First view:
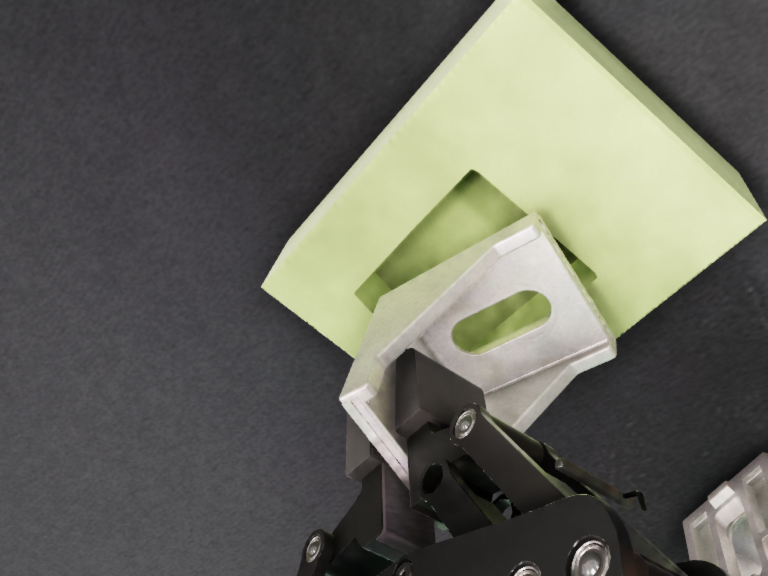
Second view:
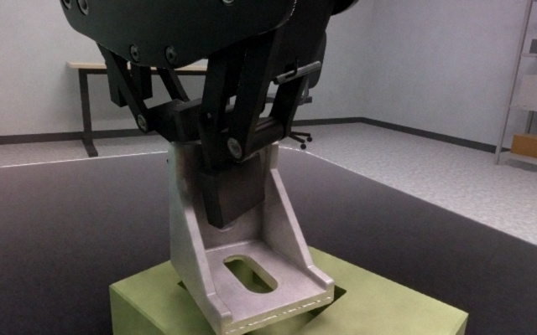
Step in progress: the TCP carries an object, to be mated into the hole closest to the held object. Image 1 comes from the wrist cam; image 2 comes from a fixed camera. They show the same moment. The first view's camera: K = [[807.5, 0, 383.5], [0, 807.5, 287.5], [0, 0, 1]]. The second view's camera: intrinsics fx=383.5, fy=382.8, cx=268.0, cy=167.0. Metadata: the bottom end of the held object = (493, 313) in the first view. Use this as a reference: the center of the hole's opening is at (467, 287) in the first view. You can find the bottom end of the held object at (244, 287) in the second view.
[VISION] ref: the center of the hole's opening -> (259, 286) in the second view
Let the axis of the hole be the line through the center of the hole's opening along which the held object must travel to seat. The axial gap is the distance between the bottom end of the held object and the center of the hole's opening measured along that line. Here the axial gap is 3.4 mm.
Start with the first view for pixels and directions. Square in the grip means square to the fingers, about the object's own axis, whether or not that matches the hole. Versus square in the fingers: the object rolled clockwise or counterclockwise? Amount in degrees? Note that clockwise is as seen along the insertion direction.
Clockwise, 16°
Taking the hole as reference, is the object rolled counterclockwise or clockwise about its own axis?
Clockwise
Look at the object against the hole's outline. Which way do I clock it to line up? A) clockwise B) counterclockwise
B
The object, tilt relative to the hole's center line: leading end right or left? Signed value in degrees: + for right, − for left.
1
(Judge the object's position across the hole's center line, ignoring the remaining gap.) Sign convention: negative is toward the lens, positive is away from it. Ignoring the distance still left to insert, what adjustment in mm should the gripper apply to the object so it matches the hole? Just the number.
-3.8
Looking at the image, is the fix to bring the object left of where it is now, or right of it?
The fix is to bring it left.
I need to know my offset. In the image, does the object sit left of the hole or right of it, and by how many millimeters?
Right of it, 6.2 mm
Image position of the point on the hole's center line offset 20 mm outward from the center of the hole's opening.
(461, 336)
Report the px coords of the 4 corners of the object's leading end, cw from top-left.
(415, 333), (558, 262), (576, 291), (434, 359)
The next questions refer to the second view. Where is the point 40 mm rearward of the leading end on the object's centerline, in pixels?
(251, 158)
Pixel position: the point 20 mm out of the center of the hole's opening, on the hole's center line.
(261, 228)
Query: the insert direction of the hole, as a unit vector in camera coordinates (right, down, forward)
[-0.04, 0.96, 0.28]
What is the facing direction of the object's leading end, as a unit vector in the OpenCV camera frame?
[-0.06, 0.96, 0.26]
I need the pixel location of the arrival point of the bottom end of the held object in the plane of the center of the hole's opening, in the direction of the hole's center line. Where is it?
(244, 296)
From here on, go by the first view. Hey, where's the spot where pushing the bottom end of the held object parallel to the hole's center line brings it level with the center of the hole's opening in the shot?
(494, 305)
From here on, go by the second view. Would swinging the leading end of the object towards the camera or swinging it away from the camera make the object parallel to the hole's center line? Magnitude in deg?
Away, 1°
